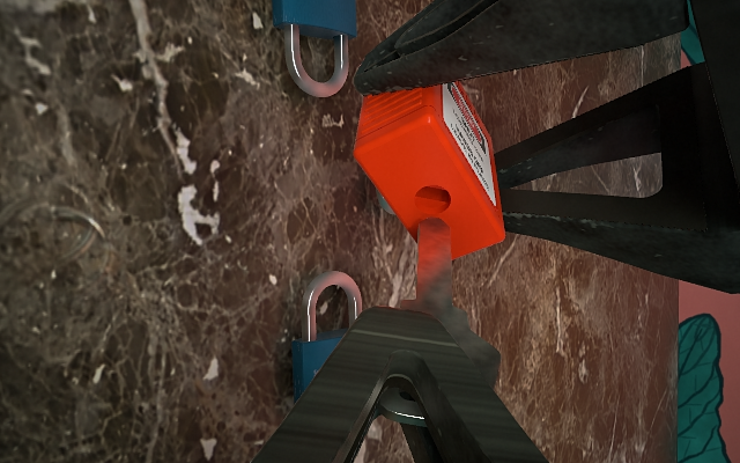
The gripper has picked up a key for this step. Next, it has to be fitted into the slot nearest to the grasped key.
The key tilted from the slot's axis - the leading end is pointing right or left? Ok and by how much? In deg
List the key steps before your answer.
Leading end at (434, 220)
30 mm back along its center line: (433, 310)
If it were straight, that would be at (435, 319)
The difference has a component of 1.6 px left
At about 5.25 px/mm, that's 1.6 / 5.25 = 0.3 mm
Its rear end leans asin(0.3 / 30) = 1° that way, so its leading end points right
Answer: 1° right
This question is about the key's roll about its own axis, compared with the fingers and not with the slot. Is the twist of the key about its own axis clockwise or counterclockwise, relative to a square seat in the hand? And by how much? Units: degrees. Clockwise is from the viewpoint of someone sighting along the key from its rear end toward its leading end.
2° counterclockwise
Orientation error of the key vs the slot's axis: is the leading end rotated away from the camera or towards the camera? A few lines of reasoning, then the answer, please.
If it were straight, the key would be seen about 39° from end-on
It's seen about 35° from end-on
Its rear end leans 39 - 35 = 4° towards the camera, so its leading end points away from the camera
Answer: Away
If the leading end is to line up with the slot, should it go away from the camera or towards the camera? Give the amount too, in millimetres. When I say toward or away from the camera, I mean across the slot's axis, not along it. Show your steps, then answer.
Leading end at (434, 220), slot at (432, 200)
Gap along the axis ≈ 1.6 mm
Pushed straight in, it lands at (434, 216)
Its miss has a component of 16.5 px away from the camera
Scale that way ≈ 3.41 px/mm
Offset = 16.5 / 3.41 = 4.8 mm
Answer: 4.8 mm towards
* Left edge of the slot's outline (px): (414, 200)
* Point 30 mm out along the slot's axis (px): (432, 296)
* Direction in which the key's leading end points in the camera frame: [0.09, -0.58, 0.81]
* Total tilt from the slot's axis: 5°
